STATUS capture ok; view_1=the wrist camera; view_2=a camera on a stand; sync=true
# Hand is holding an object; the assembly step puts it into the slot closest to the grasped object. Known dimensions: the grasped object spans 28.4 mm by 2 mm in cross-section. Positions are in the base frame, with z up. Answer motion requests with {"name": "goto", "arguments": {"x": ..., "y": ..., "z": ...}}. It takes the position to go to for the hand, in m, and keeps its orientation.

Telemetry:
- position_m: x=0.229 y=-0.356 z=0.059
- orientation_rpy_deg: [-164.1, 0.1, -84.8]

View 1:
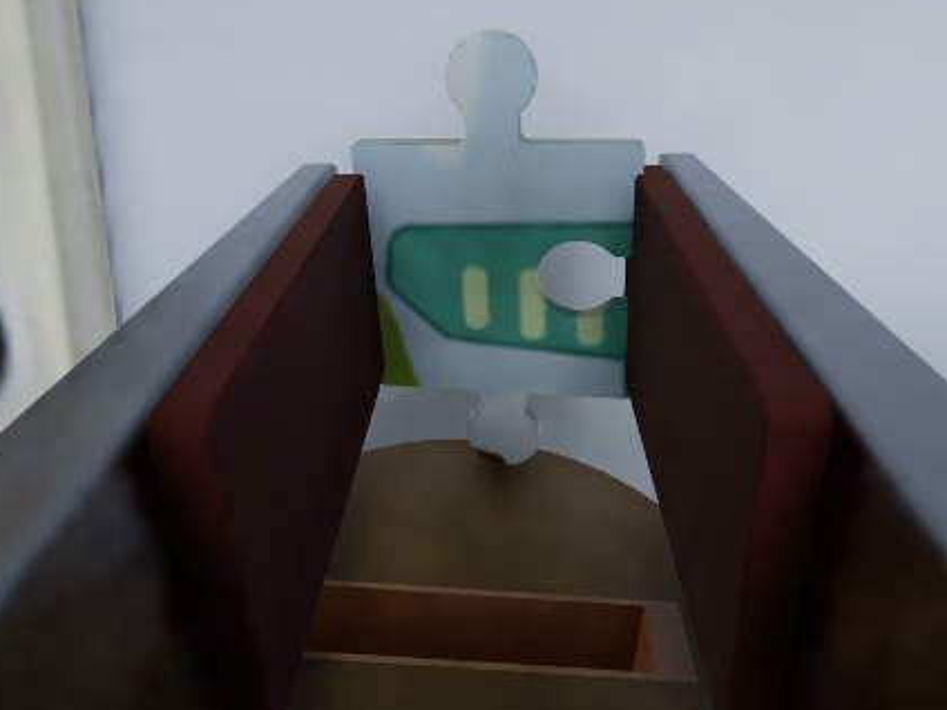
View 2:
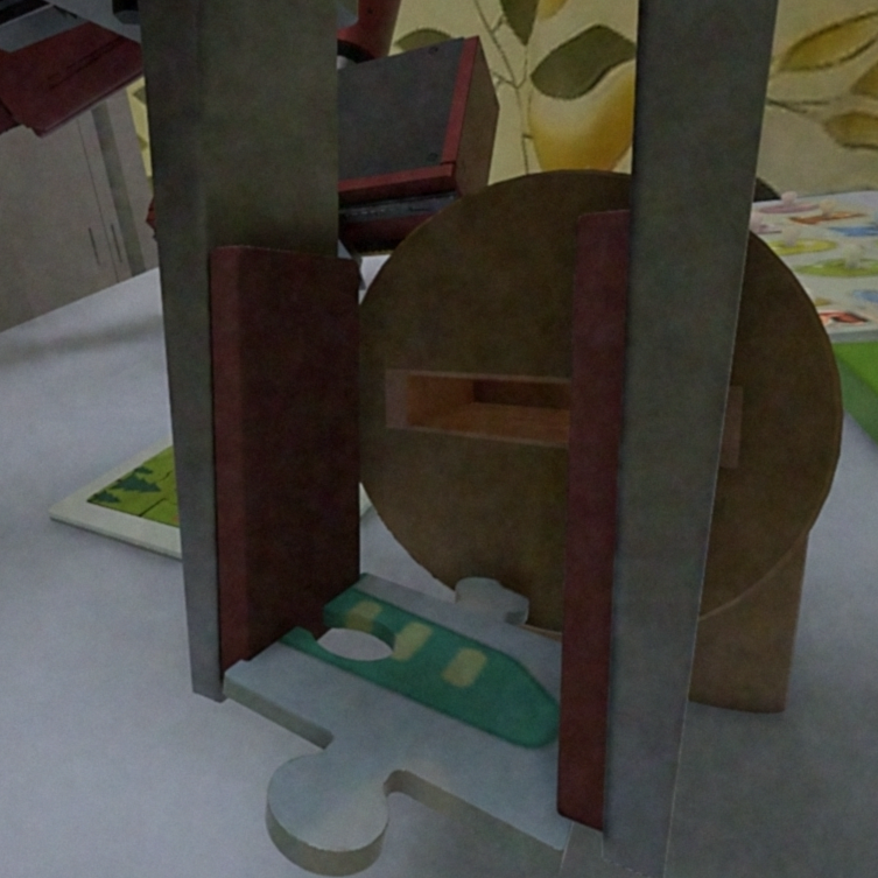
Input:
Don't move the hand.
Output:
{"name": "goto", "arguments": {"x": 0.229, "y": -0.356, "z": 0.059}}
